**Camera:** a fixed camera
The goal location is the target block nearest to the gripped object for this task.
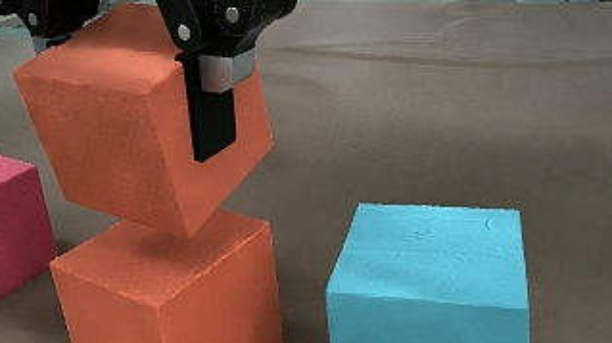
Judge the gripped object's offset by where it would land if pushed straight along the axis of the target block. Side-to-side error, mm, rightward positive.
9 mm
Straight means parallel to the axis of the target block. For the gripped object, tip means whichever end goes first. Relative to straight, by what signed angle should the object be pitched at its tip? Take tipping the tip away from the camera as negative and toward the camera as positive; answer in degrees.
+10°
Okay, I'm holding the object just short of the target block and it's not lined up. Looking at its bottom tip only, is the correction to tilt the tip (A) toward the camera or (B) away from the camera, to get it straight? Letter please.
A
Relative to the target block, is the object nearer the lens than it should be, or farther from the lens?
Farther
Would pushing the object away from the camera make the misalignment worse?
Yes
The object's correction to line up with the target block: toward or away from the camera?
Toward
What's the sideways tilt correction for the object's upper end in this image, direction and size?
Right, 4°
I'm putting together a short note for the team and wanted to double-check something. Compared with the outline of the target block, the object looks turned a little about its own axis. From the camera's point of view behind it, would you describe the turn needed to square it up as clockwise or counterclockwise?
Clockwise
